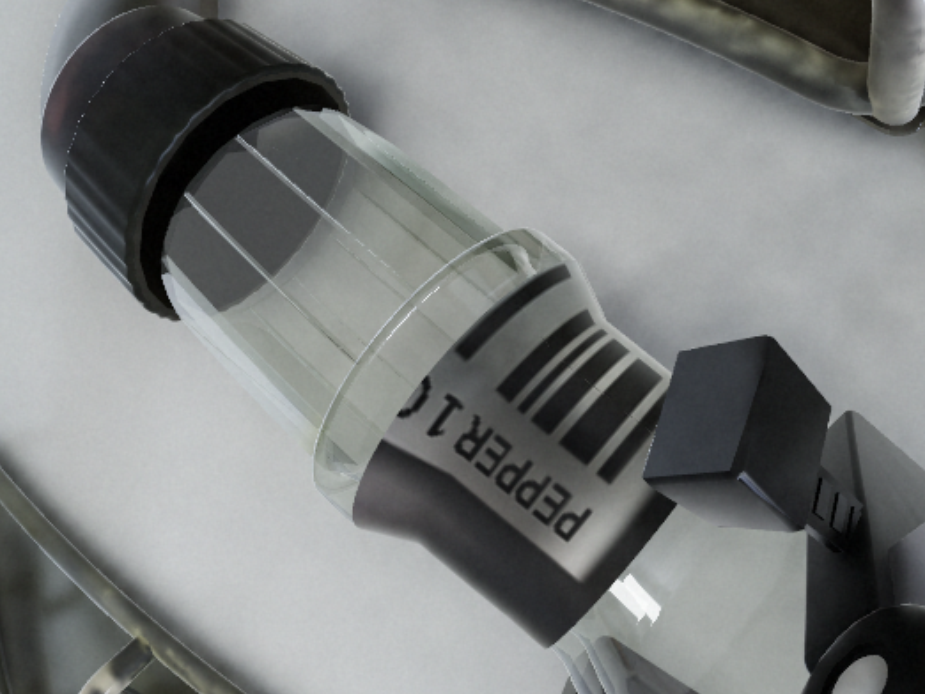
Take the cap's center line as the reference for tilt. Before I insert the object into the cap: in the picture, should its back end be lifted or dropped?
Lifted

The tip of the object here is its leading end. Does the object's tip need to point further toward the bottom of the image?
Yes
